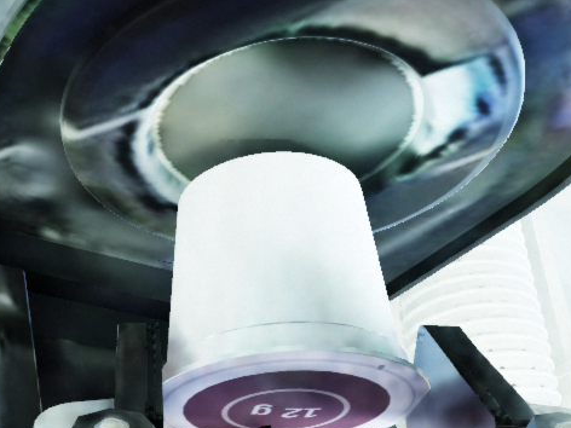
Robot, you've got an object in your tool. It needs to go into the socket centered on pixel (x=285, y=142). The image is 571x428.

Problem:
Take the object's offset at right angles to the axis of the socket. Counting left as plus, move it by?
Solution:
-4.3 mm
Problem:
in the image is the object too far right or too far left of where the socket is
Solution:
too far left
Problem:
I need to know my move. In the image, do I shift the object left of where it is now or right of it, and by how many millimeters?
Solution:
Right of it, 4.3 mm
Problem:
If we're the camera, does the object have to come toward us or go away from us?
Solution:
toward us
